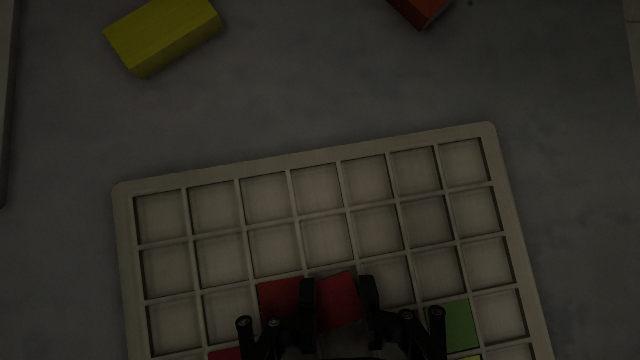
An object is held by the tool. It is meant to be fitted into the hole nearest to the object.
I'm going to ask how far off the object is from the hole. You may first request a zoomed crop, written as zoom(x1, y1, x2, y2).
zoom(270, 230, 400, 360)
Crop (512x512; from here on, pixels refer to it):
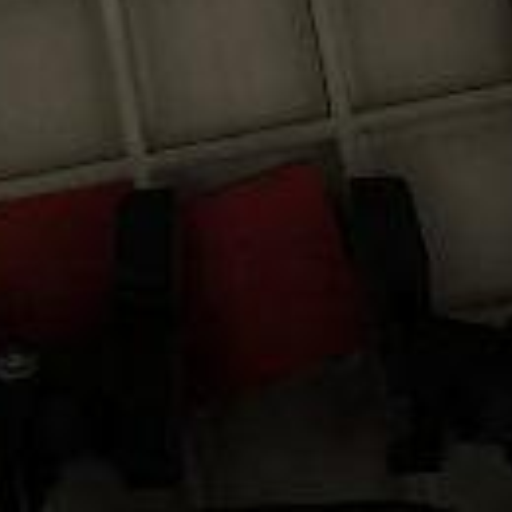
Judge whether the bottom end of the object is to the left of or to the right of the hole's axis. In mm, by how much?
1.4 mm left
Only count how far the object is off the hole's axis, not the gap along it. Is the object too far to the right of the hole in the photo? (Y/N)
N
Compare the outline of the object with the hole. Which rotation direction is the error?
Counterclockwise
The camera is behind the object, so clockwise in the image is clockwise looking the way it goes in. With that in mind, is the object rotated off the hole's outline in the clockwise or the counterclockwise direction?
It's rotated off in the counterclockwise direction.
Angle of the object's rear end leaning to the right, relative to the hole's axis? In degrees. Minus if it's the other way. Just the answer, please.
-3
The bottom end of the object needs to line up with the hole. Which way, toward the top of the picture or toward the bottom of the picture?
Up
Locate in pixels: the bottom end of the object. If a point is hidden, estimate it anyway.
[254, 275]
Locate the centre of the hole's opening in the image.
[262, 252]
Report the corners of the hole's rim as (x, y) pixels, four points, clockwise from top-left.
[149, 174], [337, 136], [375, 332], [184, 371]
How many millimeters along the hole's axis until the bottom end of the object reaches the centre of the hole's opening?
Hard to tell when looking along the axis: about 0 to 16 mm. A look from the side would help.
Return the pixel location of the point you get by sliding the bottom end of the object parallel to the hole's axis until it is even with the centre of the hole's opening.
[252, 270]
